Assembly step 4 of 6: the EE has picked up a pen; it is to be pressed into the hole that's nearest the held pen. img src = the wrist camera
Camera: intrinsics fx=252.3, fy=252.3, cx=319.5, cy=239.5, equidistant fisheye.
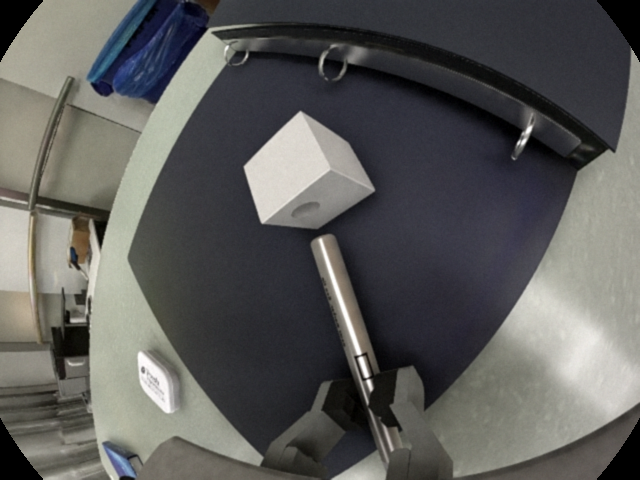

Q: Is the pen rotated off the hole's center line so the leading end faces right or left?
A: Right

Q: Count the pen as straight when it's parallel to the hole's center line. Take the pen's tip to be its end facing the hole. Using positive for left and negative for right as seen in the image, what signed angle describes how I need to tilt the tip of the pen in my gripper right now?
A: 5°

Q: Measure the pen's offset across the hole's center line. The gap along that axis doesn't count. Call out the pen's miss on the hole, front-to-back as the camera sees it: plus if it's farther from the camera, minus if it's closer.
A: +4.4 mm
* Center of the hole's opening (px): (305, 210)
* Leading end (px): (322, 238)
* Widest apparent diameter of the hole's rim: 31 px
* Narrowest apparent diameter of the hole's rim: 12 px
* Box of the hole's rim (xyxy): [291, 201, 319, 218]
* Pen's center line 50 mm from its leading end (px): (360, 355)
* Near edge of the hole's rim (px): (303, 204)
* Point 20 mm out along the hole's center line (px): (323, 253)
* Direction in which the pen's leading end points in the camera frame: [-0.30, -0.91, 0.28]
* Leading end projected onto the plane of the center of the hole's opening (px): (311, 212)
